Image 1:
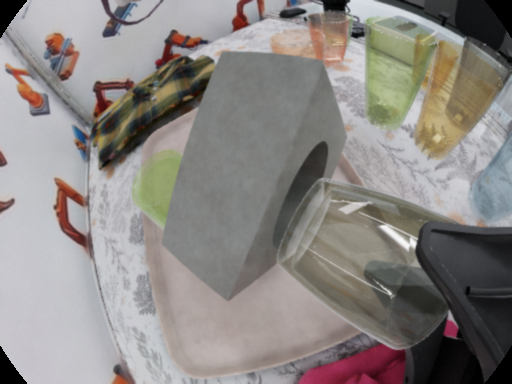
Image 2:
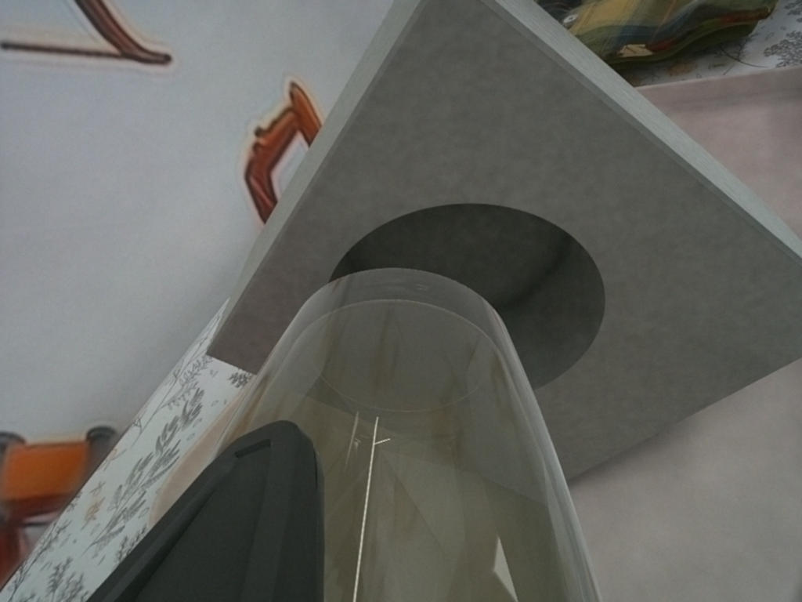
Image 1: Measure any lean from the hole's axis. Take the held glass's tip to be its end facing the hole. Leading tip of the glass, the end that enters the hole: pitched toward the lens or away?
Away
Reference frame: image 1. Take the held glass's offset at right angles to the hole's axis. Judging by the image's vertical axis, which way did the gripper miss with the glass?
Down
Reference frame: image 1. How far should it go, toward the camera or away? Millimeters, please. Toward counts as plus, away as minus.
-8 mm
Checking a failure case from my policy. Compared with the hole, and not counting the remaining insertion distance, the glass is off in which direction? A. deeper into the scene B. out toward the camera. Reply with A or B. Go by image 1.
B
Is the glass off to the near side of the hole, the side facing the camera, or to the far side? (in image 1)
near
